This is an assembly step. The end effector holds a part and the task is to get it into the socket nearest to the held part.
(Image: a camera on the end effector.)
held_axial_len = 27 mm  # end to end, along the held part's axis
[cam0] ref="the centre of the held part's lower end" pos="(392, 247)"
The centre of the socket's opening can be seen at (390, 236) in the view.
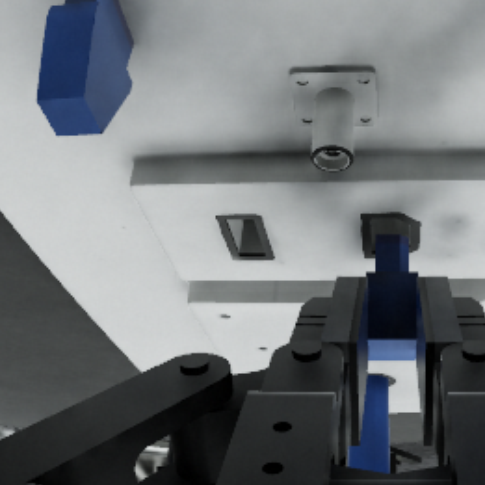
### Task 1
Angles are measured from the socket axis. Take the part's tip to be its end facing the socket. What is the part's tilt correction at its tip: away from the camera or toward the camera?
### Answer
The tip needs 7° away from the camera.
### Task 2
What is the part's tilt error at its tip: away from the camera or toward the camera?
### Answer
The tip is off by 7° toward the camera.
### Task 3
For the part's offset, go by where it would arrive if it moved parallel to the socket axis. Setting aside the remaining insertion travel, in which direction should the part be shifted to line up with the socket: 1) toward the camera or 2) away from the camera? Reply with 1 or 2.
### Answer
2
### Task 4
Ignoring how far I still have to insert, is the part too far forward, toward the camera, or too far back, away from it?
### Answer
It's too far forward.
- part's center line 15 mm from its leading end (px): (392, 304)
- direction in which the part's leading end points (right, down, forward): [0.00, -0.90, 0.43]
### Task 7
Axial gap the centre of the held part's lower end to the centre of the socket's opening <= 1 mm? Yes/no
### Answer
no
